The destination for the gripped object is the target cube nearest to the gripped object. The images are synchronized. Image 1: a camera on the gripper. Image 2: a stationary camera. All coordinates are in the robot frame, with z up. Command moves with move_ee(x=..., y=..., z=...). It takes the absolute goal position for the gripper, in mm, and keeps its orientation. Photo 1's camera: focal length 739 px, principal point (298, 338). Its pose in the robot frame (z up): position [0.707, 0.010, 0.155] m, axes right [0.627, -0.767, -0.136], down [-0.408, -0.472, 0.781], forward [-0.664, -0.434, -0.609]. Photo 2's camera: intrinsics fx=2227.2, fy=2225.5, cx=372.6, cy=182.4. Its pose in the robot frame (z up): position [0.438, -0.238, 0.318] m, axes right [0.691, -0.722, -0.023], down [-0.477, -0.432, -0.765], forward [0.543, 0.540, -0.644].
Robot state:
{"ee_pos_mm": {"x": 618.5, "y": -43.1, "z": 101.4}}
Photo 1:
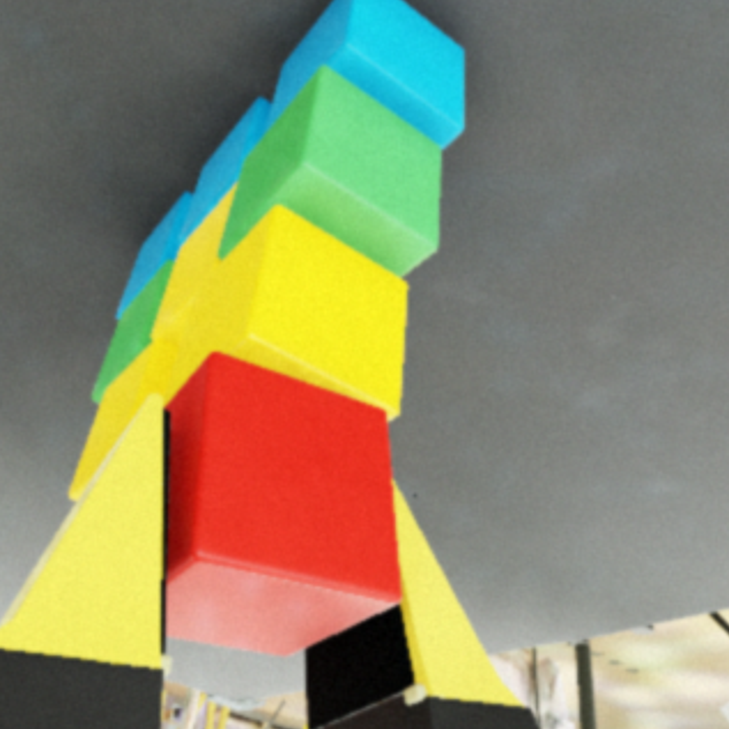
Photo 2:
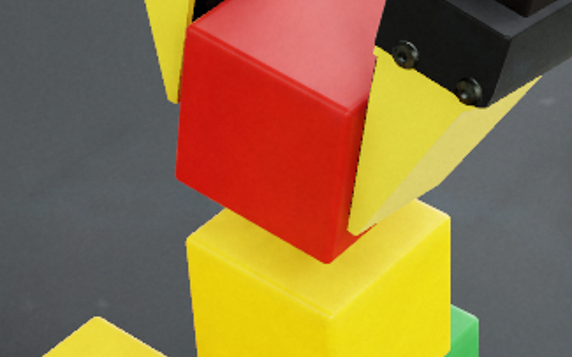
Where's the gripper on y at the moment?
-43.1
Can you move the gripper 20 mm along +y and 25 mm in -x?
move_ee(x=593.5, y=-23.1, z=101.4)
